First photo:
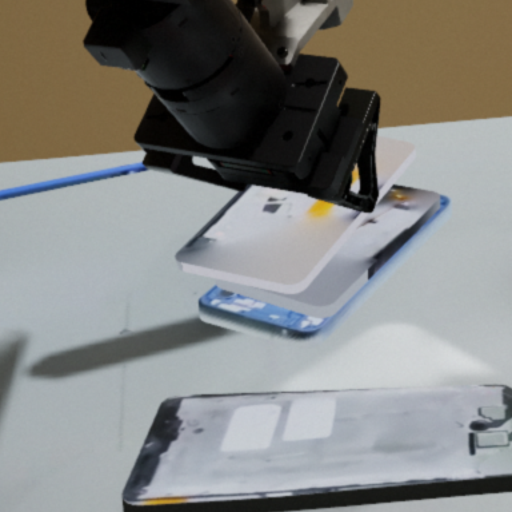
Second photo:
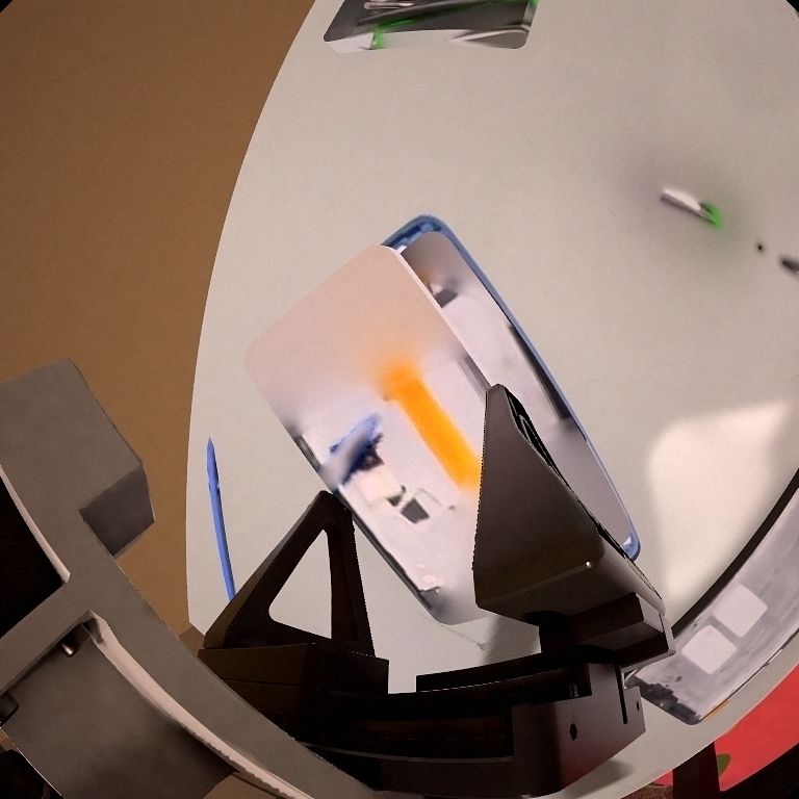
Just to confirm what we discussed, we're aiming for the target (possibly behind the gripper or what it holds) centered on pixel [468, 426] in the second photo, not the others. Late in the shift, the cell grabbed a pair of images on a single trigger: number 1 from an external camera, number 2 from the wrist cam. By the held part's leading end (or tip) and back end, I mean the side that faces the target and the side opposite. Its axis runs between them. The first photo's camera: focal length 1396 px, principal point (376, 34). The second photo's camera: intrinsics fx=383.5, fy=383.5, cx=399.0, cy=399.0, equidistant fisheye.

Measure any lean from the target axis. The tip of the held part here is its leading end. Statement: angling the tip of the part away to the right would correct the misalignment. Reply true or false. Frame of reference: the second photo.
true
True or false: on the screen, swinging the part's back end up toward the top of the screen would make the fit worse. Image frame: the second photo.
False
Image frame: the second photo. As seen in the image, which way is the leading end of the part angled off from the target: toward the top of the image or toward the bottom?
top
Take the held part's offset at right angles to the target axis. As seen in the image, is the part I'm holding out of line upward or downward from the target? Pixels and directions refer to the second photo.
downward
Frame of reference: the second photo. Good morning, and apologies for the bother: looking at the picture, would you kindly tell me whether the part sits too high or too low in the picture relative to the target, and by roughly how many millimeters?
Too low, by 11.2 mm
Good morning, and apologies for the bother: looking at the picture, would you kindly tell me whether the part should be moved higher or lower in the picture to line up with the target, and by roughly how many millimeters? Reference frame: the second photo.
Higher, by 11.2 mm
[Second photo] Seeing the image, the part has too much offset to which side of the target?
The left
